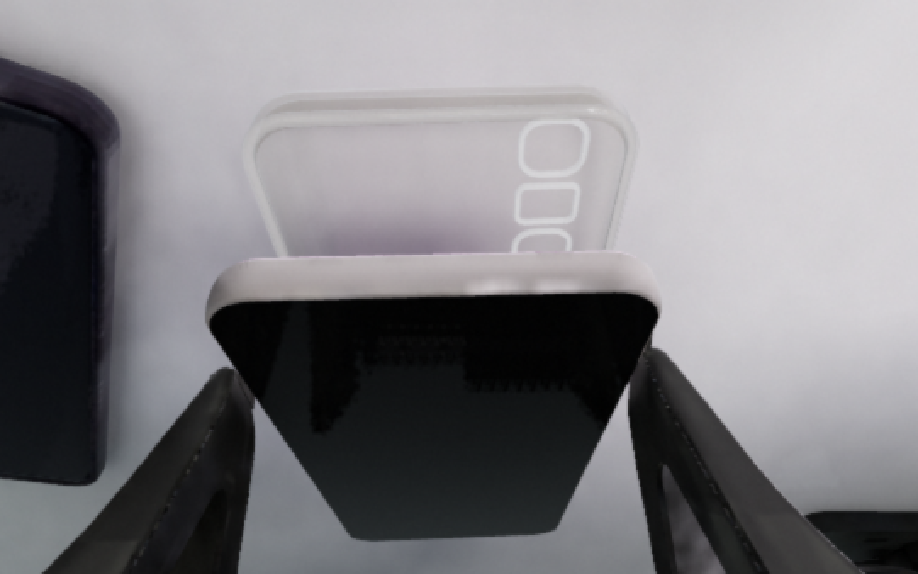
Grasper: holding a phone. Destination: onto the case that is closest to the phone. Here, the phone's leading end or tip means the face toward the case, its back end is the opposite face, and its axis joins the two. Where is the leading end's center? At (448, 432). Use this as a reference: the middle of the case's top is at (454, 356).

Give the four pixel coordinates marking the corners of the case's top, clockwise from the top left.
(219, 117), (654, 104), (562, 466), (358, 476)
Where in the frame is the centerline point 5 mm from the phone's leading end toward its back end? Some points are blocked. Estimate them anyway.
(448, 451)
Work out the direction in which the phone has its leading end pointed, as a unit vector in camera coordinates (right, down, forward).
[-0.04, -0.79, 0.61]
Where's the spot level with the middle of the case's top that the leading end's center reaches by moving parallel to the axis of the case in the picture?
(447, 364)
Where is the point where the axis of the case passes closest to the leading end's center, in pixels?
(456, 424)
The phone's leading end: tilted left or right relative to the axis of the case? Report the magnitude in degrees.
0.6 deg right
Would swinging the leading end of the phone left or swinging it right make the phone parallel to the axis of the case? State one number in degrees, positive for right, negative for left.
-0.6
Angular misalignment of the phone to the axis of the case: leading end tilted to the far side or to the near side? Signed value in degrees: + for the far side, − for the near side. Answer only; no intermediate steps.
-4.9
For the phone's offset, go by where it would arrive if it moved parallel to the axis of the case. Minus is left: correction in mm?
2.0 mm
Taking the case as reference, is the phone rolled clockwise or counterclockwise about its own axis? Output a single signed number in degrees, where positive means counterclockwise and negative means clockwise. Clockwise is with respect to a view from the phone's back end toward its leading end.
-0.6
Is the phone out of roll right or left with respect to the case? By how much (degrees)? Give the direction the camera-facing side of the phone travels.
0.6 deg right
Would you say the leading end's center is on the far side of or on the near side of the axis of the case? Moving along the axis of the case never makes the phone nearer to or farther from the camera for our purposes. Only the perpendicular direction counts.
Far side
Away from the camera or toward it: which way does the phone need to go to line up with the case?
toward
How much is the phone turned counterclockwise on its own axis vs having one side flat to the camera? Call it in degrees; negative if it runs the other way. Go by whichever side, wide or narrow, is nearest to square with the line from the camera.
1.4
